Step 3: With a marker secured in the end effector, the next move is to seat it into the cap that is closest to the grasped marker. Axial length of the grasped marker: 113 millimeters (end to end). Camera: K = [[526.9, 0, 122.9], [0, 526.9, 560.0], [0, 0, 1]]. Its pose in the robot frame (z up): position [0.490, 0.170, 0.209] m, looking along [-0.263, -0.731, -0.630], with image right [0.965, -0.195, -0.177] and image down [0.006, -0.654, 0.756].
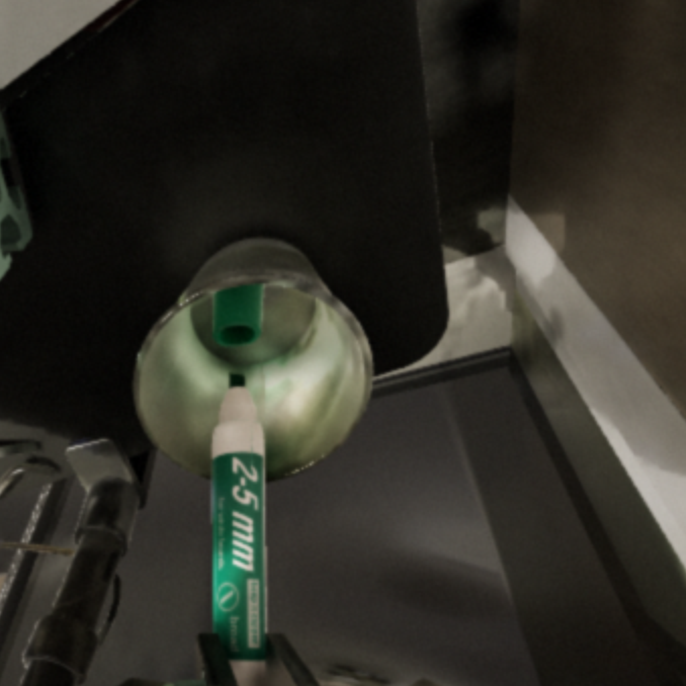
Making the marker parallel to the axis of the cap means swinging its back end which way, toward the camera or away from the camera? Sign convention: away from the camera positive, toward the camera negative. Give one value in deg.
2
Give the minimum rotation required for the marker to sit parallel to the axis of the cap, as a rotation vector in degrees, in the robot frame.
[1, -1, -1]
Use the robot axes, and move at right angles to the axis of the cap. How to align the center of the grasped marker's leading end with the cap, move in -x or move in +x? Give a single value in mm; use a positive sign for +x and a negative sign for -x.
0.2
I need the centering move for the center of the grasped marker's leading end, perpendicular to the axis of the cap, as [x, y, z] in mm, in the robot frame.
[0.2, -0.1, -0.1]
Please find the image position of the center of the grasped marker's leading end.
(235,373)
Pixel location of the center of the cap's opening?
(236,335)
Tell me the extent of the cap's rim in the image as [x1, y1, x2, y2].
[218, 325, 255, 344]
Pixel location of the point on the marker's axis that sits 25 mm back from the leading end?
(235,444)
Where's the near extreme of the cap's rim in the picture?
(236,325)
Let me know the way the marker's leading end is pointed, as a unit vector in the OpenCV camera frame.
[0.02, -0.99, 0.14]
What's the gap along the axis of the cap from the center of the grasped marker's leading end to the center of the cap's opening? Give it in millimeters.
13.8 mm
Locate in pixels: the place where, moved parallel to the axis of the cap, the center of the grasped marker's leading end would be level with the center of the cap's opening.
(236,335)
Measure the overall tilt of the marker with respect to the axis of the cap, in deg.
2°
